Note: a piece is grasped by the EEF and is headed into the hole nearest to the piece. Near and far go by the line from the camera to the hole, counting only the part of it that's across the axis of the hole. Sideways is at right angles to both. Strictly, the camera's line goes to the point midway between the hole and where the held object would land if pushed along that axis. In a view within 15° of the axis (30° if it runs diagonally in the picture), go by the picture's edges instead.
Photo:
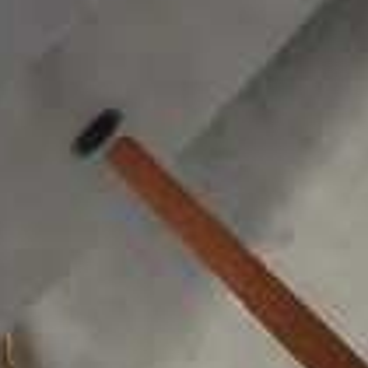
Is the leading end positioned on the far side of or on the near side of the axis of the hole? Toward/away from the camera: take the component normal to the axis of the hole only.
Near side
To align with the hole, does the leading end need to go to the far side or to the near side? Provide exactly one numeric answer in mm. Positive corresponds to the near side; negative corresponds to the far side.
-2.6
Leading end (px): (116, 146)
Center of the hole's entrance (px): (97, 133)
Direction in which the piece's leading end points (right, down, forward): [-0.72, -0.63, 0.29]
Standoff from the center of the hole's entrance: 4.4 mm
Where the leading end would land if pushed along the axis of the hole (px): (95, 125)
